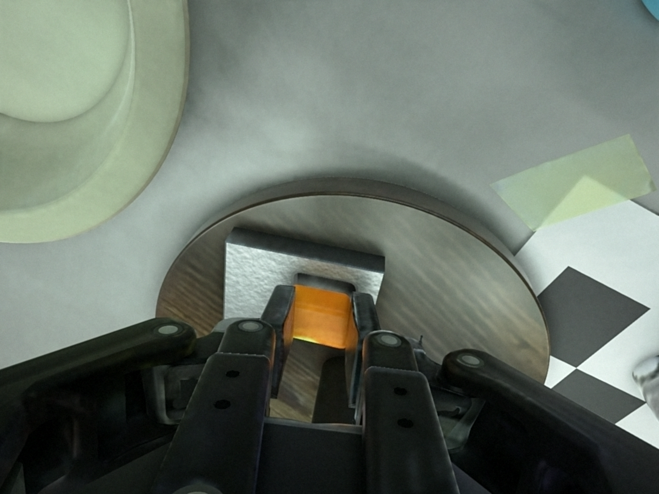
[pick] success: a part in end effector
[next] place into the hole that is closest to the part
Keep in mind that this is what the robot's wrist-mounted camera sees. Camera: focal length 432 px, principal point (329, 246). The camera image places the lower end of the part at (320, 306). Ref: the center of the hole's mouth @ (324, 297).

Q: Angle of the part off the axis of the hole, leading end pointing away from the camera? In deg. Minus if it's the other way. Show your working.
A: Leading end at (320, 306)
10 mm back along its center line: (316, 323)
If it were straight, that would be at (316, 325)
The difference has a component of 2.0 px nearer to the camera
At about 2.23 px/mm, that's 2.0 / 2.23 = 0.9 mm
Its back end leans asin(0.9 / 10) = 5° that way, so its leading end points further from the camera
Final answer: 5
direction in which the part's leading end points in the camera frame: [0.12, -0.45, 0.89]
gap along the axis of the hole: 4.7 mm
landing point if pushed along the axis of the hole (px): (322, 297)
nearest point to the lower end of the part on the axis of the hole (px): (322, 305)
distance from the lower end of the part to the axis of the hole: 0.7 mm
